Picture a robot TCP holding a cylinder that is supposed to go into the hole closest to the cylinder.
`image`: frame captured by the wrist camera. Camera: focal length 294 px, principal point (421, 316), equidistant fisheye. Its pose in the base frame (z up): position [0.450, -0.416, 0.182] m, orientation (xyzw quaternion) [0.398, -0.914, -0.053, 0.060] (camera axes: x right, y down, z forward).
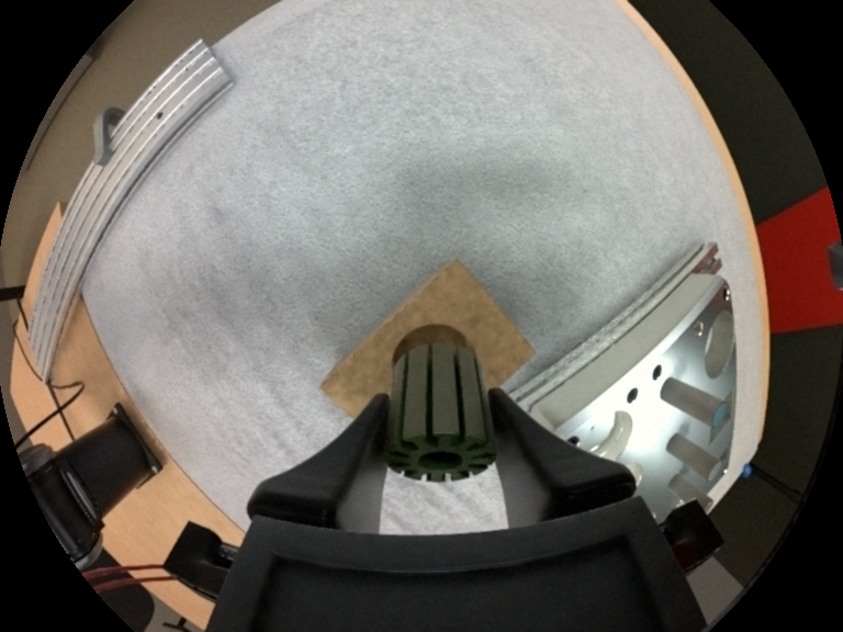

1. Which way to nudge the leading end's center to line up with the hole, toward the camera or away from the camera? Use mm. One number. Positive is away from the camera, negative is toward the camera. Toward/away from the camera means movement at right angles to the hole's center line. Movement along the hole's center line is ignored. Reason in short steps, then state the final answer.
Leading end at (438, 376), hole at (435, 366)
Gap along the axis ≈ 19.1 mm
Pushed straight in, it lands at (433, 363)
Its miss has a component of 3.5 px toward the camera
Scale that way ≈ 1.84 px/mm
Offset = 3.5 / 1.84 = 1.9 mm
Answer: 1.9
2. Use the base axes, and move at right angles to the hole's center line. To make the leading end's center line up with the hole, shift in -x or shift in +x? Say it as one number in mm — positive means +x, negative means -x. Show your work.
Move right ≈ -0.1 mm, along [-0.40, -0.92, 0.00]
Move away from the camera ≈ 1.9 mm, along [-0.92, 0.40, 0.00]
x: -0.1 × -0.4 + 1.9 × -0.92 = -1.7 mm
Answer: -1.7
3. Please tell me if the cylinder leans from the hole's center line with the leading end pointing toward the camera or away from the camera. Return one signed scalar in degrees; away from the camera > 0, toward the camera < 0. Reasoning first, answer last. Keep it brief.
Leading end at (438, 376)
30 mm back along its center line: (439, 433)
If it were straight, that would be at (448, 405)
The difference has a component of 27.7 px away from the camera
At about 2.34 px/mm, that's 27.7 / 2.34 = 11.8 mm
Its rear end leans asin(11.8 / 30) = 23° that way, so its leading end points toward the camera
Answer: -23
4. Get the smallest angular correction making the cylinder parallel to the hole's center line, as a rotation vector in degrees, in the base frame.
[22, 16, 0]
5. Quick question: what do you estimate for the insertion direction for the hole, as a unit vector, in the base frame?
[0.00, 0.00, -1.00]
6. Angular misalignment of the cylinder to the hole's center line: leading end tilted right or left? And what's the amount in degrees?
13° right
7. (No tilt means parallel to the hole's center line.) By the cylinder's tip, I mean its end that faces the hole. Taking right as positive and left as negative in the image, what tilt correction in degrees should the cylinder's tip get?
-13°
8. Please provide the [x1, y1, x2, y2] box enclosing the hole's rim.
[391, 323, 477, 405]
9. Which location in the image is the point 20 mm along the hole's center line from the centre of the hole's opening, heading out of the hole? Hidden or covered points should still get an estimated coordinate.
(440, 380)
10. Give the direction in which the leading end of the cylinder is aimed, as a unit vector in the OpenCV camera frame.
[0.02, -0.57, 0.82]
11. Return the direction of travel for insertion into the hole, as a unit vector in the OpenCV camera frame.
[-0.07, -0.15, 0.99]
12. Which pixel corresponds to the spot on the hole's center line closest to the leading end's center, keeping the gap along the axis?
(439, 380)
